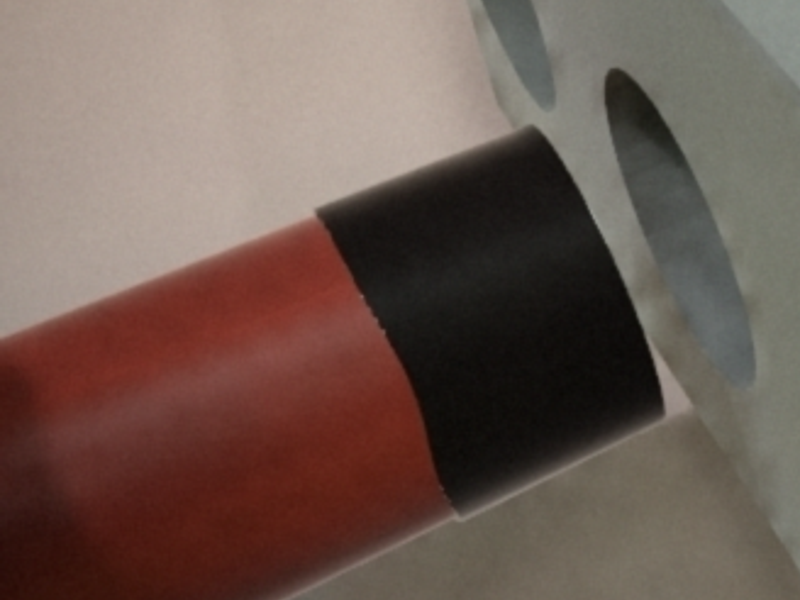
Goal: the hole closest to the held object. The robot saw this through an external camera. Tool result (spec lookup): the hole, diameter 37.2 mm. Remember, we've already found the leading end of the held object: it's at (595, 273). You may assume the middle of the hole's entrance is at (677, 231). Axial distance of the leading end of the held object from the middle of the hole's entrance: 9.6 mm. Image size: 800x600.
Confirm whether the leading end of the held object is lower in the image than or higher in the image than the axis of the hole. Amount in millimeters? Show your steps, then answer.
Leading end at (595, 273), hole at (677, 231)
Gap along the axis ≈ 9.6 mm
Pushed straight in, it lands at (677, 239)
Its miss has a component of 7.4 px toward the bottom of the picture
Scale that way ≈ 9.29 px/mm
Offset = 7.4 / 9.29 = 0.8 mm
=> Lower, 0.8 mm

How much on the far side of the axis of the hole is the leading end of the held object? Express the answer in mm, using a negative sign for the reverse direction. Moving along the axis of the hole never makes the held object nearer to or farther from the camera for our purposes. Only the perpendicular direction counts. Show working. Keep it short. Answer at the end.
Leading end at (595, 273), hole at (677, 231)
Gap along the axis ≈ 9.6 mm
Pushed straight in, it lands at (677, 239)
Its miss has a component of 3.0 px further from the camera
Scale that way ≈ 1.87 px/mm
Offset = 3.0 / 1.87 = 1.6 mm
=> 1.6

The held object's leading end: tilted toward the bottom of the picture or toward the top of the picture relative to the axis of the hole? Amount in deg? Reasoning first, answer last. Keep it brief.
Leading end at (595, 273)
50 mm back along its center line: (142, 473)
If it were straight, that would be at (138, 467)
The difference has a component of 6.8 px toward the bottom of the picture
At about 9.99 px/mm, that's 6.8 / 9.99 = 0.7 mm
Its back end leans asin(0.7 / 50) = 1° that way, so its leading end points toward the top of the picture
=> Up, 1°

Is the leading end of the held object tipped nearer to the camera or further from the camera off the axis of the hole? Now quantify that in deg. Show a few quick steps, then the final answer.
Leading end at (595, 273)
50 mm back along its center line: (142, 473)
If it were straight, that would be at (138, 467)
The difference has a component of 1.0 px further from the camera
At about 1.17 px/mm, that's 1.0 / 1.17 = 0.9 mm
Its back end leans asin(0.9 / 50) = 1° that way, so its leading end points nearer to the camera
=> Nearer, 1°

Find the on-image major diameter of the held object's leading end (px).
326 px

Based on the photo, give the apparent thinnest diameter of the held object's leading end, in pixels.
44 px

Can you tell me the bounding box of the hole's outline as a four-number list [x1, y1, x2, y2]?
[604, 68, 755, 389]

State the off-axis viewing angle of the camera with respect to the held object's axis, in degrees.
82°

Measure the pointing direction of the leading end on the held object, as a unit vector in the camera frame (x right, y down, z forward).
[0.89, -0.40, 0.23]

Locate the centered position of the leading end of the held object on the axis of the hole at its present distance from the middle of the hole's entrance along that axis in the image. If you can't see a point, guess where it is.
(595, 265)
